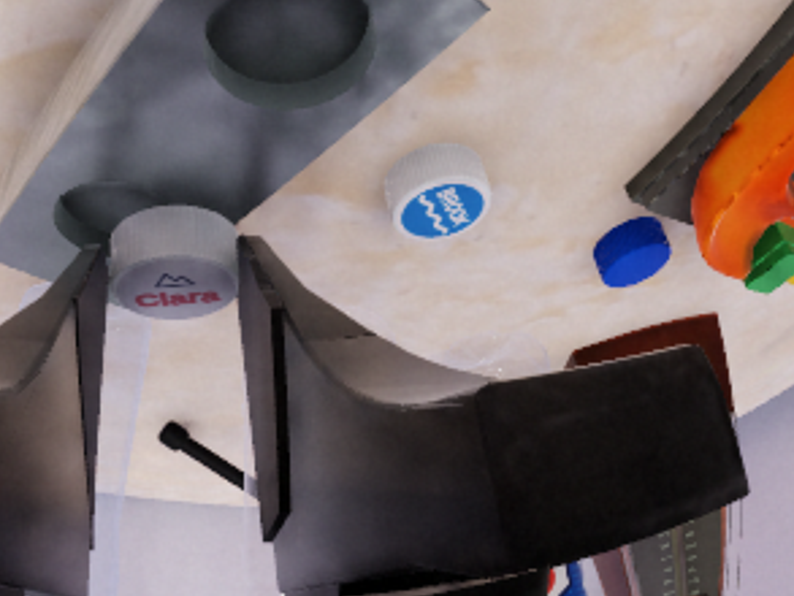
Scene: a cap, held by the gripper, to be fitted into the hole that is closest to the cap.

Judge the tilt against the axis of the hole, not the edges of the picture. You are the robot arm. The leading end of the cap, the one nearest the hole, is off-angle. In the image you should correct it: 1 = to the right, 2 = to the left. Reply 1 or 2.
1
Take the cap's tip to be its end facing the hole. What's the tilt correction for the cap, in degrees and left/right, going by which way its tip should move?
4° right
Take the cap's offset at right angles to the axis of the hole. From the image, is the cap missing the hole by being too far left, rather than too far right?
No
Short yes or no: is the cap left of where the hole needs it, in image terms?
No
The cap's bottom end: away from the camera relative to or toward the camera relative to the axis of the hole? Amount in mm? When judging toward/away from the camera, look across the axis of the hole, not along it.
away, 0.9 mm
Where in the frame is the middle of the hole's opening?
x=116, y=222
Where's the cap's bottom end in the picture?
x=174, y=244
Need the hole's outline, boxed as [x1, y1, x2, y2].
[53, 181, 181, 258]
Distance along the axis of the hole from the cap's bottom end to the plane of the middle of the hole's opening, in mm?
4.1 mm
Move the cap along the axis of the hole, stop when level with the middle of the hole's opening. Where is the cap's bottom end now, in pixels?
x=175, y=230
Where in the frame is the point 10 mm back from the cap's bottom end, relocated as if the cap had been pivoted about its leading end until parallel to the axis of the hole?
x=173, y=280
